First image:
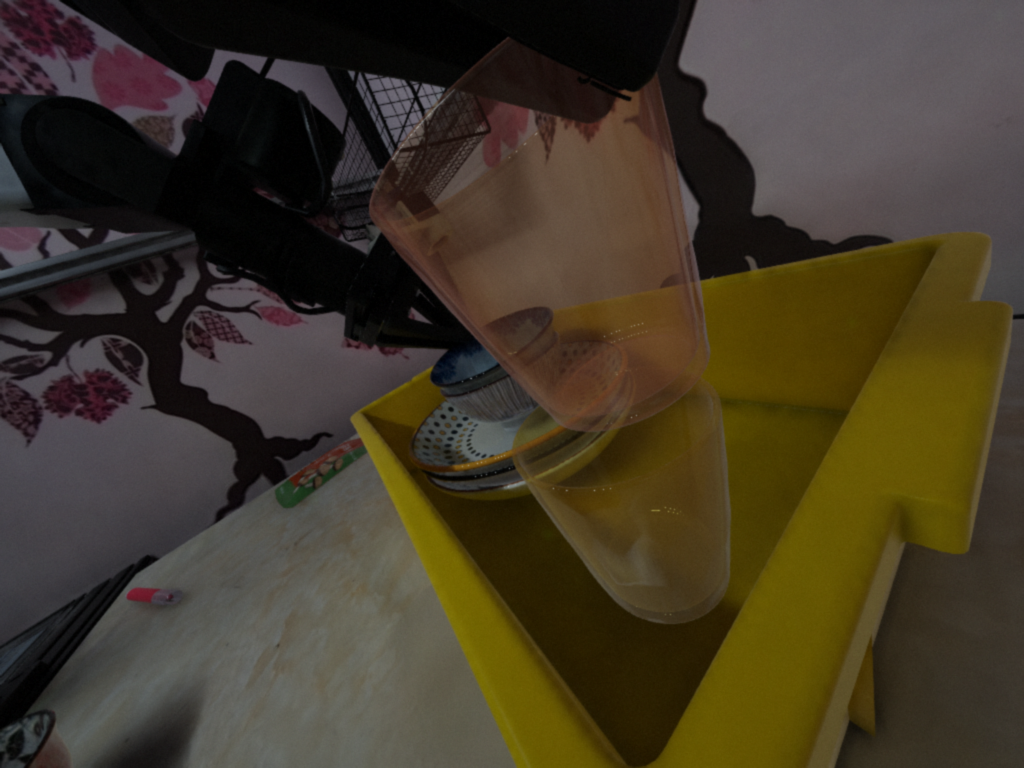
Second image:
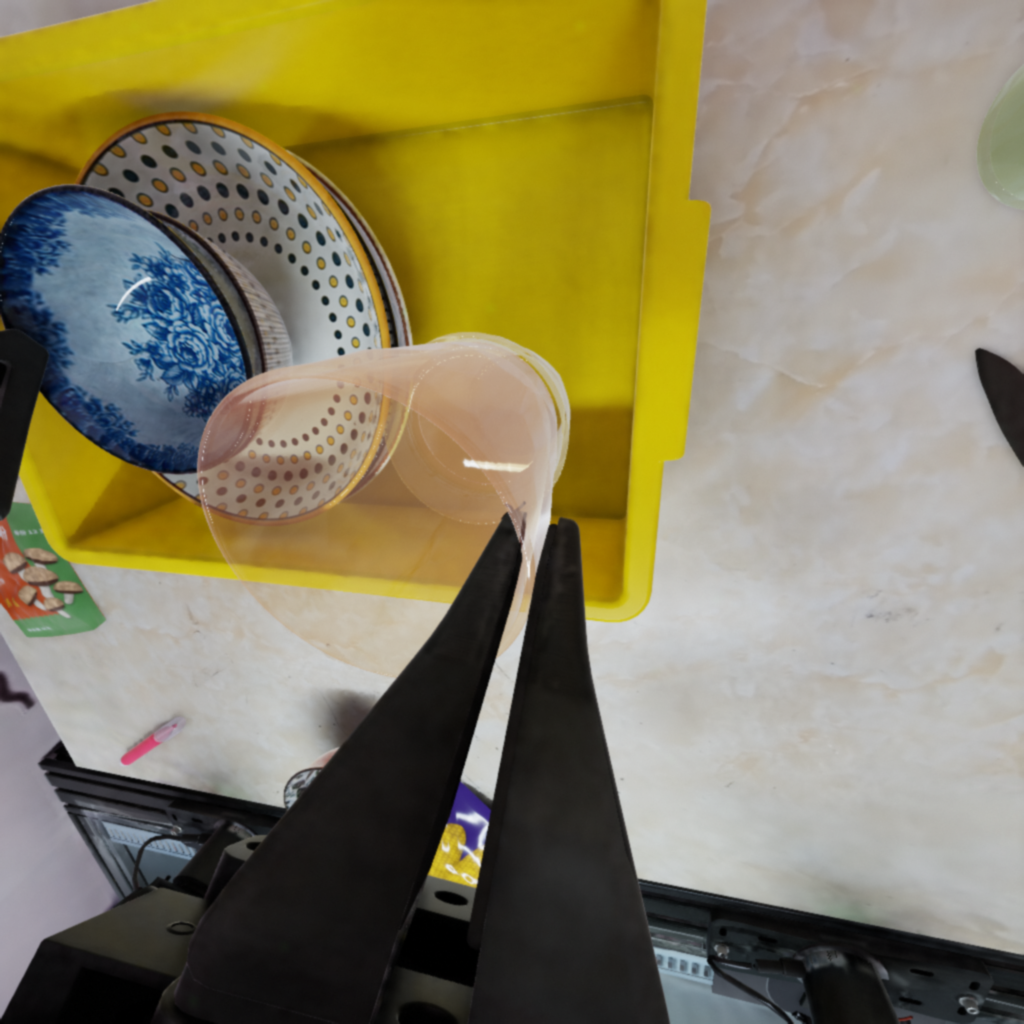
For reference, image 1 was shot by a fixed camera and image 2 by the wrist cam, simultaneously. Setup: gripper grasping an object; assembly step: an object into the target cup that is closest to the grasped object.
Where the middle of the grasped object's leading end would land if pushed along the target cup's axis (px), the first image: [632, 408]
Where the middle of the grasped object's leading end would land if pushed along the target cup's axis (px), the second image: [490, 417]
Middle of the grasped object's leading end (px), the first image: [621, 377]
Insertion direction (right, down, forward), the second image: [0.23, -0.36, 0.90]
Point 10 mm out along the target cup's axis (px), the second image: [463, 440]
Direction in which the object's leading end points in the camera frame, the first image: [0.54, 0.76, 0.35]

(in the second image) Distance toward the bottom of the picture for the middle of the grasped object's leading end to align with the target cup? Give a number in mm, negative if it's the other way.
8.4

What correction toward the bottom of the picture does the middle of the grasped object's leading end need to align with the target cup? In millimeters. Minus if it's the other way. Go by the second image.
8.4

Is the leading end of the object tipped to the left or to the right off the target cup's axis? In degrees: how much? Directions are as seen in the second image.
Right, 2°

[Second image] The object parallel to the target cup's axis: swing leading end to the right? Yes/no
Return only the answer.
No
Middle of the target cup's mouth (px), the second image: [471, 435]
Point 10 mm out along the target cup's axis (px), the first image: [594, 396]
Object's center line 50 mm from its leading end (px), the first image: [558, 261]
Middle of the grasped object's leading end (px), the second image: [480, 423]

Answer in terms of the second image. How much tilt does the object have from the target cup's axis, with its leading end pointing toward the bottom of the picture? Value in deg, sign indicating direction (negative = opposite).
-9

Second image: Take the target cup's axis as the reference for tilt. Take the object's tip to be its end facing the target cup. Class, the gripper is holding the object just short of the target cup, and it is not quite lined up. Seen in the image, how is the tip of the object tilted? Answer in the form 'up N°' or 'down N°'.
up 9°
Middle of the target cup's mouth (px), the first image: [602, 415]

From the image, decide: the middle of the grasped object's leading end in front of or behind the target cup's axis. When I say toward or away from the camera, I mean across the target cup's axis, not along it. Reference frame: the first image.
In front

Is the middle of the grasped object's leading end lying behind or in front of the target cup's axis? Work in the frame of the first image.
In front

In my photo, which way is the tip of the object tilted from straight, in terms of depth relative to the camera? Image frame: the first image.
Away from the camera
